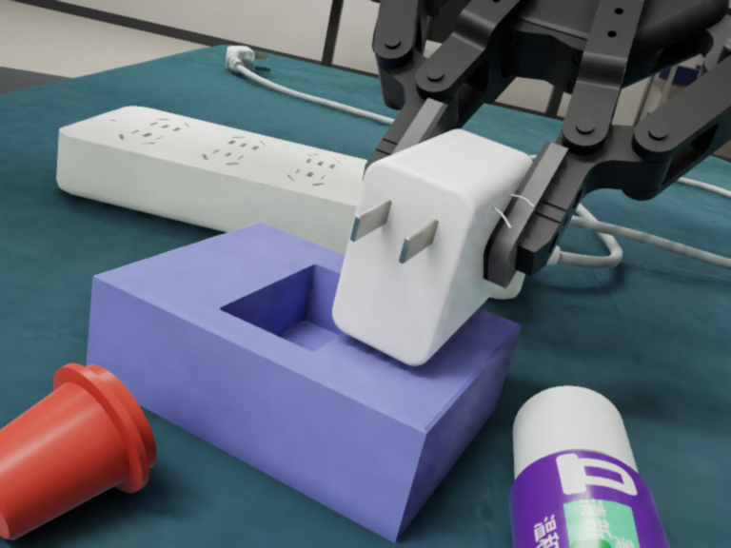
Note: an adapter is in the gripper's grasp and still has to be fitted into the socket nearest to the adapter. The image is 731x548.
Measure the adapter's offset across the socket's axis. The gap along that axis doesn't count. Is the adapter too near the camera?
Yes

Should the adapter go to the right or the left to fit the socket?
It should go to the left.

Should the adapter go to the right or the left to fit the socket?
It should go to the left.

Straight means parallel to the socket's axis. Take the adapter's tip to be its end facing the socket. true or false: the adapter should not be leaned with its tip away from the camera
true

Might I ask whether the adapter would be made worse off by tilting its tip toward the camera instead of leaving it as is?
No
